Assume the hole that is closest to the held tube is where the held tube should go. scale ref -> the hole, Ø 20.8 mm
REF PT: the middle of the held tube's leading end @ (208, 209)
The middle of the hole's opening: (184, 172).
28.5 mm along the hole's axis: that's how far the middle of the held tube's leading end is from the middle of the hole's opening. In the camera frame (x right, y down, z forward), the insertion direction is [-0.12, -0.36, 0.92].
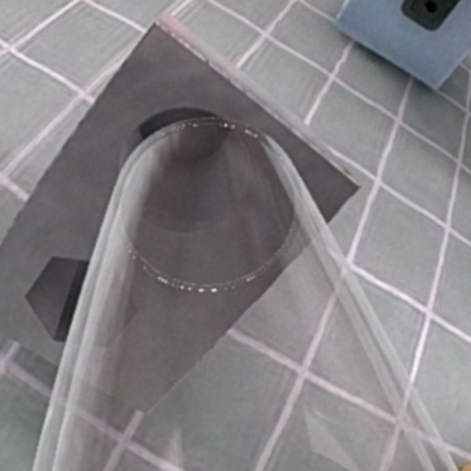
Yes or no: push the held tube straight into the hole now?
No. Move the held tube 2.7 mm to the left and 5.5 mm away from the viewer. Then guide it straight in.

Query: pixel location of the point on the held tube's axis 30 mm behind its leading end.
(230, 422)

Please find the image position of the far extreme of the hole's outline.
(188, 232)

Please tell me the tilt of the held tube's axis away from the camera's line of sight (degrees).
24°

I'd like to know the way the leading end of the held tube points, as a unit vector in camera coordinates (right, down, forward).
[-0.11, -0.37, 0.92]

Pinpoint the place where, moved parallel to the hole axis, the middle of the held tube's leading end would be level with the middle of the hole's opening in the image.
(200, 137)

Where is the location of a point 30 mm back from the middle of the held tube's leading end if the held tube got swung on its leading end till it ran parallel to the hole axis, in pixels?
(235, 417)
